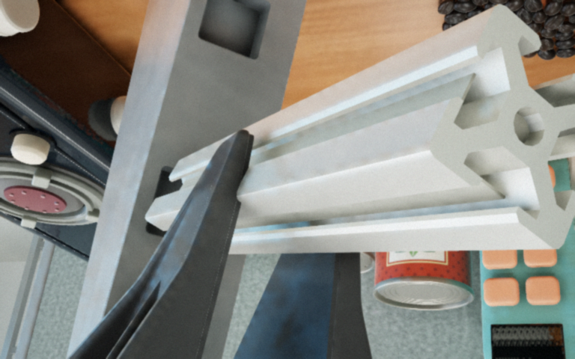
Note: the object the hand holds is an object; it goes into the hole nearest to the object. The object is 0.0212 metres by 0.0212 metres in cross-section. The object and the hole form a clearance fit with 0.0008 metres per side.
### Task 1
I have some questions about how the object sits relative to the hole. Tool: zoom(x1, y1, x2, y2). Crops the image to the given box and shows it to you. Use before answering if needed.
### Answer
zoom(60, 79, 340, 359)
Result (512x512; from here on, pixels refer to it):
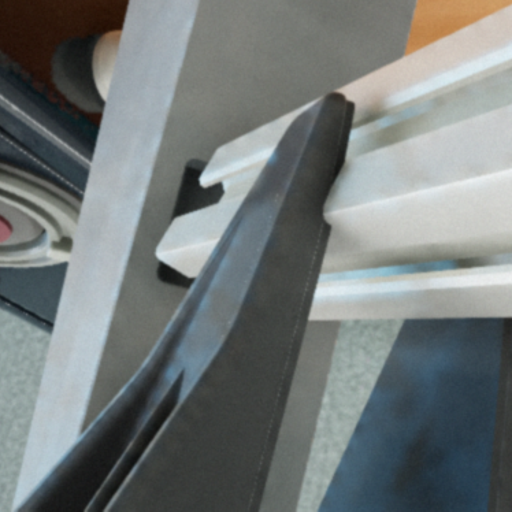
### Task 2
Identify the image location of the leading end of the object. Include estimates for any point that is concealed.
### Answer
(242, 233)
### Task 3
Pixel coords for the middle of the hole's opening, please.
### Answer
(231, 234)
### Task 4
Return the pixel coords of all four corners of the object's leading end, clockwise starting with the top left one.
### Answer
(221, 142), (327, 213), (264, 324), (152, 255)
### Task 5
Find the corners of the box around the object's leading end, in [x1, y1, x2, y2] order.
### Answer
[152, 142, 327, 324]
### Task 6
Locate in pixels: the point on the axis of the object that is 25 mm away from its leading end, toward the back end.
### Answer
(293, 221)
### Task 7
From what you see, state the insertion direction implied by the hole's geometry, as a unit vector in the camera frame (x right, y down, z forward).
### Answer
[-0.42, 0.10, 0.90]
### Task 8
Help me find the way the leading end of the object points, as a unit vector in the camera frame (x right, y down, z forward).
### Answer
[-0.42, 0.11, 0.90]
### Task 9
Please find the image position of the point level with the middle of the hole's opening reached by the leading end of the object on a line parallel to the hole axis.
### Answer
(203, 241)
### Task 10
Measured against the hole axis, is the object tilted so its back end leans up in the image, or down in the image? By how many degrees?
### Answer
0 degrees
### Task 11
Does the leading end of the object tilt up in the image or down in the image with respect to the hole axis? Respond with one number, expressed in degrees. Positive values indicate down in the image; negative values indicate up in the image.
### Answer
0
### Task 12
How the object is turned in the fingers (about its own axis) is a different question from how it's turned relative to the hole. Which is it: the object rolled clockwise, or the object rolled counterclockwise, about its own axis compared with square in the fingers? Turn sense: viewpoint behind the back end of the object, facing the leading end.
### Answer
Clockwise
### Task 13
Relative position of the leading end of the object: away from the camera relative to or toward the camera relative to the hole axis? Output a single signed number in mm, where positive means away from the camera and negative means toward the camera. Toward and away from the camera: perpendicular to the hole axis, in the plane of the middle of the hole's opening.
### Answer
-5.4
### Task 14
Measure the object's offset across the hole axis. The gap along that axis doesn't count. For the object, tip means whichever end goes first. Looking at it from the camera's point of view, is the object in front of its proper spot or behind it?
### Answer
front
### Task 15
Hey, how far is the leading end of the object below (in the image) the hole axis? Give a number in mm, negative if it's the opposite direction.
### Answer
0.2
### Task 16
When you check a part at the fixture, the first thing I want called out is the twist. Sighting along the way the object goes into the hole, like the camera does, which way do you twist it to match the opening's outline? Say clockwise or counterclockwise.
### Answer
counterclockwise
